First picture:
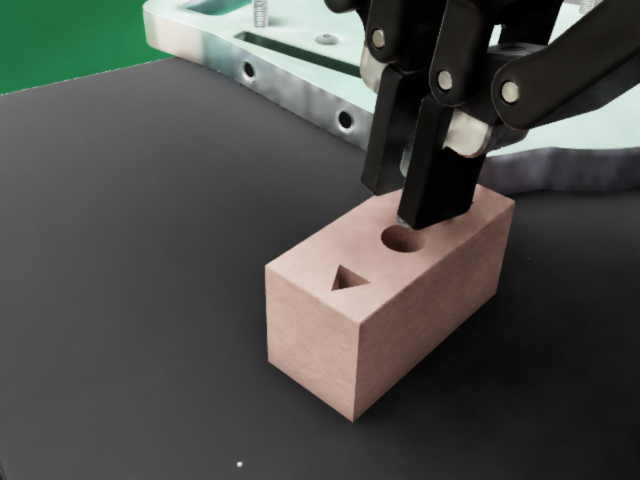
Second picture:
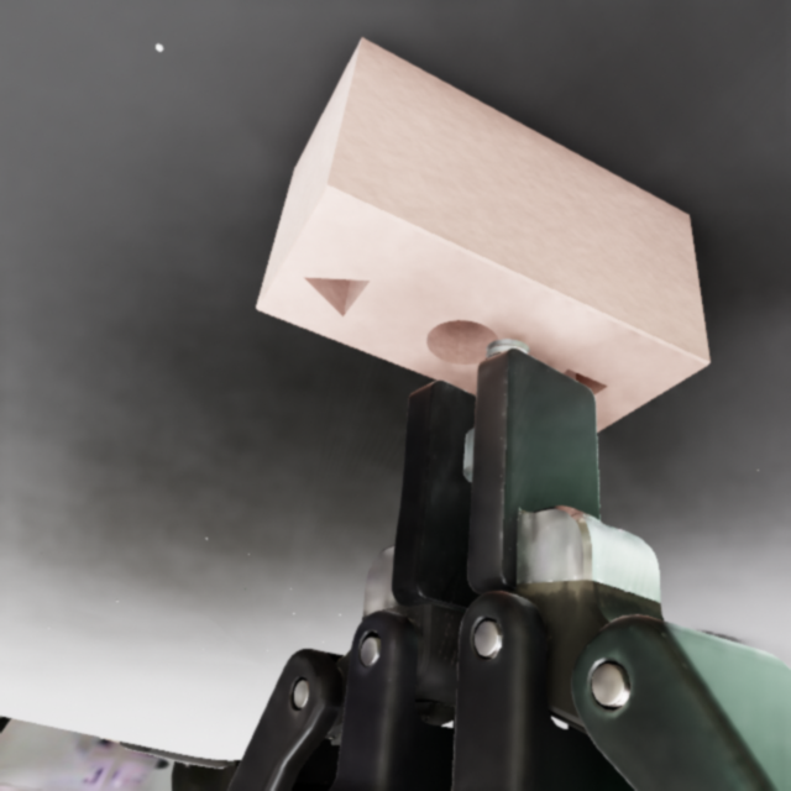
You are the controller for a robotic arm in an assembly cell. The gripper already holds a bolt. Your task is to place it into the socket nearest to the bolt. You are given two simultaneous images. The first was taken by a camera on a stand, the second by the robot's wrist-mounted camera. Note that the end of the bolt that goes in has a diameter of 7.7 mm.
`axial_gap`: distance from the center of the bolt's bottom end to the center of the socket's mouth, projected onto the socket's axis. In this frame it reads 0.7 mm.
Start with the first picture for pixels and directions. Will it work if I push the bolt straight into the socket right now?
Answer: No. Swing the bolt's rear end 7° left, pivoting on its leading end. Move the bolt 8 mm toward the camera. Then guide it straight in.

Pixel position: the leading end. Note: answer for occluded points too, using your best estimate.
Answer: (408, 220)

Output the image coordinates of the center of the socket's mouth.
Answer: (403, 238)

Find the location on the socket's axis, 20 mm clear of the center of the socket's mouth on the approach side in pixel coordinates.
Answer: (410, 178)

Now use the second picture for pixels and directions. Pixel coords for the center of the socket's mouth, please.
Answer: (462, 343)

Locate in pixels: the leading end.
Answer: (507, 350)

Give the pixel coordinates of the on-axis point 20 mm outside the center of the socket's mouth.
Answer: (454, 439)

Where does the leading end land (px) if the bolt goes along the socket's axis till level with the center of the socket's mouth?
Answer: (508, 346)

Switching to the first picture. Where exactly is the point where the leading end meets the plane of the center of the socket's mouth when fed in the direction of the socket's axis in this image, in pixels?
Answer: (408, 222)

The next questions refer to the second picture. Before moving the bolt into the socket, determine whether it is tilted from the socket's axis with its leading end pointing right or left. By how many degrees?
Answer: 1° right
